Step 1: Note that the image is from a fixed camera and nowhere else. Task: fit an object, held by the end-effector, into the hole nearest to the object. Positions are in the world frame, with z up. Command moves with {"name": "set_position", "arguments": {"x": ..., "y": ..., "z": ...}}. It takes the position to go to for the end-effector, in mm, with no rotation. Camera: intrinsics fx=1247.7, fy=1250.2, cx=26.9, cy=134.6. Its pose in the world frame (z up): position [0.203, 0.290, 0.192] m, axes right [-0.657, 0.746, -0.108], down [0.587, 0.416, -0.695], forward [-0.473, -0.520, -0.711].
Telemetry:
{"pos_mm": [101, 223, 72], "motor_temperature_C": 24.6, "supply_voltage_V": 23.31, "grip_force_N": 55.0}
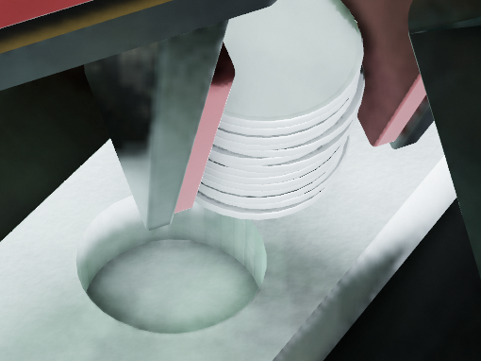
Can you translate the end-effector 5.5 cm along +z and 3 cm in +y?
{"name": "set_position", "arguments": {"x": 101, "y": 253, "z": 127}}
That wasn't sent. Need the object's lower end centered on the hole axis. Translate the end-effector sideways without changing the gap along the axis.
{"name": "set_position", "arguments": {"x": 111, "y": 216, "z": 72}}
